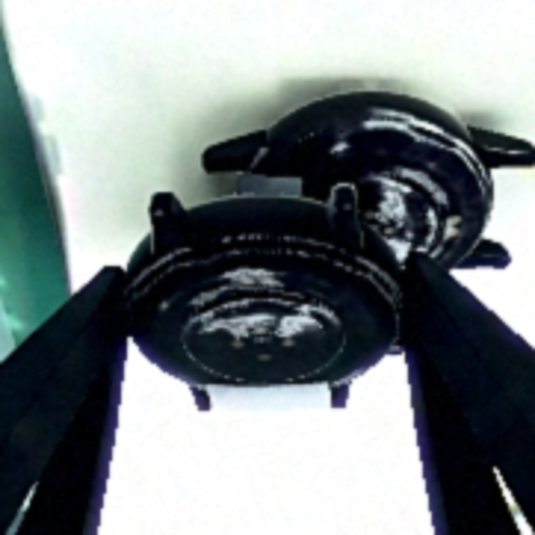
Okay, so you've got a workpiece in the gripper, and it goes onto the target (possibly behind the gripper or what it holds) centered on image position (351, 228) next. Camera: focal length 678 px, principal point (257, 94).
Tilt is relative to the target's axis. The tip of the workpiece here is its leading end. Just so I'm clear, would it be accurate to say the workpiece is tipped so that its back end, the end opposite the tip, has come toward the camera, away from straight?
No
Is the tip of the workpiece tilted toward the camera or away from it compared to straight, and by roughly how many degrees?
Toward the camera, 4.7°
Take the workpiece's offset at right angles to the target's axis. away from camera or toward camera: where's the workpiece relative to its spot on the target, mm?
away from camera, 3.4 mm
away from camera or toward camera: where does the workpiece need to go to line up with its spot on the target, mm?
toward camera, 3.4 mm
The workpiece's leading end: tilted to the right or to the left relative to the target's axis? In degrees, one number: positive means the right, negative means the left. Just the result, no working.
1.1
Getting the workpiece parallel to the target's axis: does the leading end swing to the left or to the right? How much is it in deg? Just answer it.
left, 1.1 degrees
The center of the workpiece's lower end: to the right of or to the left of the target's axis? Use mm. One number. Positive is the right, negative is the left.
-15.2
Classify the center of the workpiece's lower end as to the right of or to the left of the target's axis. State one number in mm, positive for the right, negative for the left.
-15.2
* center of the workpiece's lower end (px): (263, 277)
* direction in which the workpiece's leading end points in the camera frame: [0.01, -0.63, 0.77]
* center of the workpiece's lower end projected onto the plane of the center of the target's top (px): (263, 248)
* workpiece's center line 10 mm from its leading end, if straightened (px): (264, 328)
